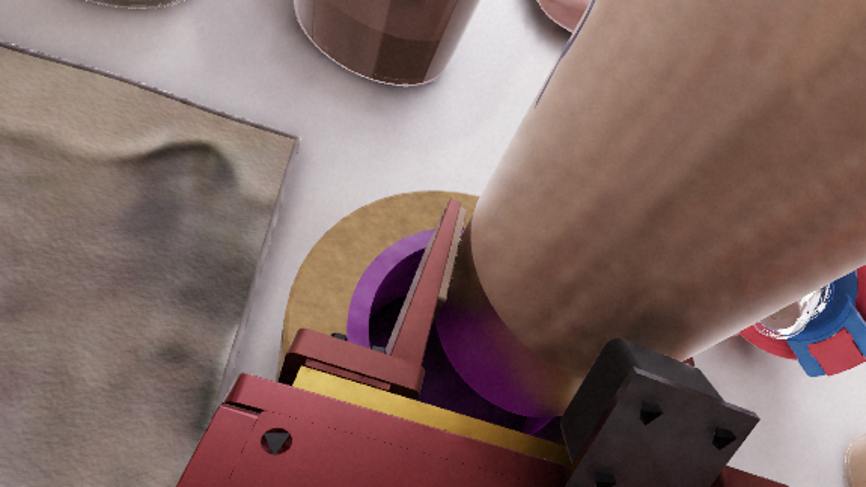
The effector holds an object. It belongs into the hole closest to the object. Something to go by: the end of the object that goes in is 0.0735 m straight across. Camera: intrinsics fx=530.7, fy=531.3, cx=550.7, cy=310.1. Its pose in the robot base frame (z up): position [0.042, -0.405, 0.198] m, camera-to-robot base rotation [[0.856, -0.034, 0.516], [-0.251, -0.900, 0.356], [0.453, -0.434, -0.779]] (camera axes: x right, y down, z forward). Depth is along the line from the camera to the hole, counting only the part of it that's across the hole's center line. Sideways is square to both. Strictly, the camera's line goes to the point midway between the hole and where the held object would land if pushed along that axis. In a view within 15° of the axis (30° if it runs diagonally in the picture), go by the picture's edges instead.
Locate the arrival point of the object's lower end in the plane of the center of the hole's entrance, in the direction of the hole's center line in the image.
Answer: (526, 325)

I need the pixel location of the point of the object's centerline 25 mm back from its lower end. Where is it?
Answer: (561, 291)

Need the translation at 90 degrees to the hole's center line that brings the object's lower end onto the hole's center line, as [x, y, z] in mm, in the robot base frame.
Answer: [-18.2, -2.7, 0.0]

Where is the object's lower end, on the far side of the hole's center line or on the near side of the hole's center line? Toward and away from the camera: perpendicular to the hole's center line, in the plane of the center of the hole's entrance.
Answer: Far side

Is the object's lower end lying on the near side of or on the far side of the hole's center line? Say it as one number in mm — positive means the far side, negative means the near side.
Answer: 16.0

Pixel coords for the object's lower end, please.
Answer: (528, 323)

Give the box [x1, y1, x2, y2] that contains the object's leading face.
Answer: [434, 241, 610, 418]

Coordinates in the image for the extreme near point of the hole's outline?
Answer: (406, 411)

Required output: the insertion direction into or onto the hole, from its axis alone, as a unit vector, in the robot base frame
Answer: [0.00, 0.00, -1.00]

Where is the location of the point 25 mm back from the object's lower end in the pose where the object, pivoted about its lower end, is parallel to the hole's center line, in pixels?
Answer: (561, 291)

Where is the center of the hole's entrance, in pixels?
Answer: (481, 335)

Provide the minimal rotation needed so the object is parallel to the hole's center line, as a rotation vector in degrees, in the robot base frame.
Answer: [0, 0, 0]

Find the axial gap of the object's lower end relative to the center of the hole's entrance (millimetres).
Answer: 1.8 mm

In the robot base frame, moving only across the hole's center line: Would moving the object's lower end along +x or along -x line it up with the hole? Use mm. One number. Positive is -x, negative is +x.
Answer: 18.2

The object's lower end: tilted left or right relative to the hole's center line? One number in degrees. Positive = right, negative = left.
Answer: 0

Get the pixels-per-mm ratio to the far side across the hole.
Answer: 2.5

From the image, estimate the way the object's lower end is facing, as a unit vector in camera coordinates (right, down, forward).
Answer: [-0.46, 0.43, 0.78]

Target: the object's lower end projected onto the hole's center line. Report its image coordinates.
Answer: (483, 333)

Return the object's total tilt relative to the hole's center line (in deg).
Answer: 0°
